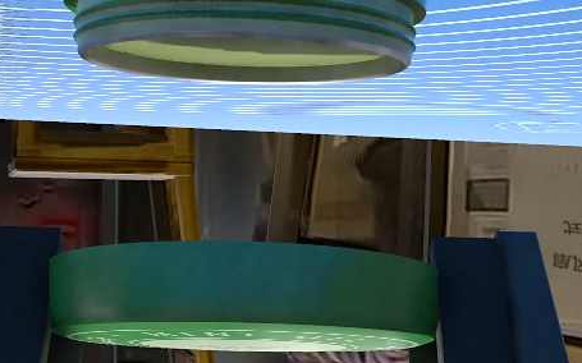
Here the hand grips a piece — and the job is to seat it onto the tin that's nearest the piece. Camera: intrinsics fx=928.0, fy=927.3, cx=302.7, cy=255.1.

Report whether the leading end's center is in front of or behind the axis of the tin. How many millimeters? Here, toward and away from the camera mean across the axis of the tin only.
4.6 mm in front
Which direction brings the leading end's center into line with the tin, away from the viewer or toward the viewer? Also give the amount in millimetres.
4.6 mm away
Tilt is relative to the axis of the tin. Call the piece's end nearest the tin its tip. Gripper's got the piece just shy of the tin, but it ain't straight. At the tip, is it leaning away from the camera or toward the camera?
Away
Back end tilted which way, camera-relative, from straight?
Toward the camera.
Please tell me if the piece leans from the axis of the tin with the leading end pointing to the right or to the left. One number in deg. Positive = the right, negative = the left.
1
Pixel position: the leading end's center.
[246, 271]
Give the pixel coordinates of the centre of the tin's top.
[246, 64]
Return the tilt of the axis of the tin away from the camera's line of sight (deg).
82
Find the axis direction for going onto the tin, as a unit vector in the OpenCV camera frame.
[0.02, -1.00, -0.06]
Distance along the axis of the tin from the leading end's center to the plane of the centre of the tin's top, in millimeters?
25.3 mm
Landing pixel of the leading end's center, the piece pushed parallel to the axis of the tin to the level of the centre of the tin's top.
[250, 59]
